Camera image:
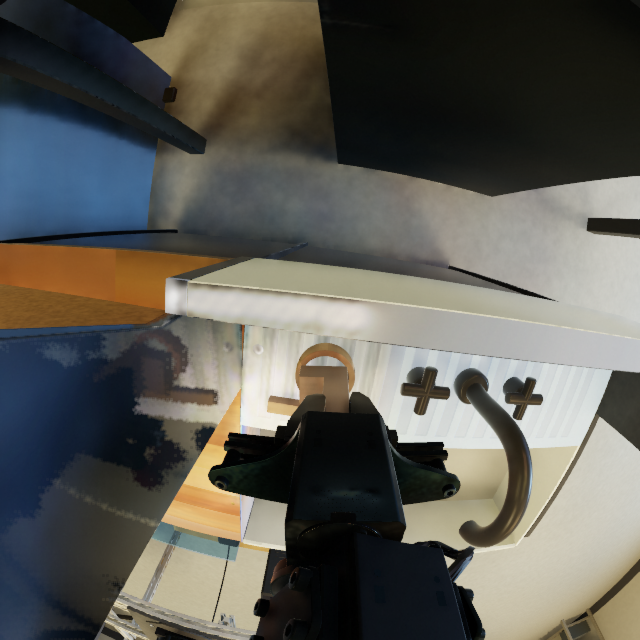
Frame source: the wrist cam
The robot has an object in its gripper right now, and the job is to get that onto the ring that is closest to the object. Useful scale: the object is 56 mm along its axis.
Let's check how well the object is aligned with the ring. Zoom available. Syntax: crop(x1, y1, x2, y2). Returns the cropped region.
crop(260, 320, 380, 440)
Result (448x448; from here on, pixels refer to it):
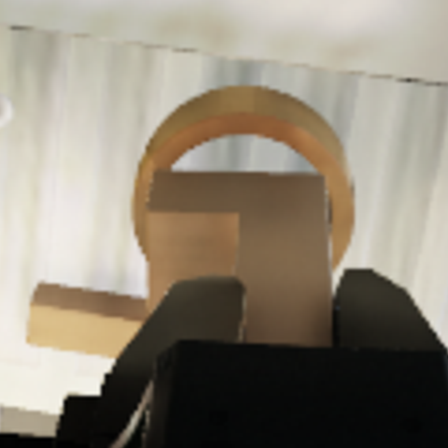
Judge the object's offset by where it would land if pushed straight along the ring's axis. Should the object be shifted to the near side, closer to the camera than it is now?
Yes
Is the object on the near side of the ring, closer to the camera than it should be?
No
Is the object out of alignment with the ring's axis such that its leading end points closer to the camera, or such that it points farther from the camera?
closer
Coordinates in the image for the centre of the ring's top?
(243, 217)
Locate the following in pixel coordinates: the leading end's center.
(238, 239)
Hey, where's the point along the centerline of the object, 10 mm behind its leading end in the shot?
(236, 270)
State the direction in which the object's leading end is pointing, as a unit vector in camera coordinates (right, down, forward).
[0.04, -0.34, 0.94]
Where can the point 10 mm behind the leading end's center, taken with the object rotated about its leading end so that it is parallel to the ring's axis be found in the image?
(236, 266)
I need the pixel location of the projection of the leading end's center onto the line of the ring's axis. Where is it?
(242, 222)
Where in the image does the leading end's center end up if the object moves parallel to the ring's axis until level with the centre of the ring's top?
(238, 234)
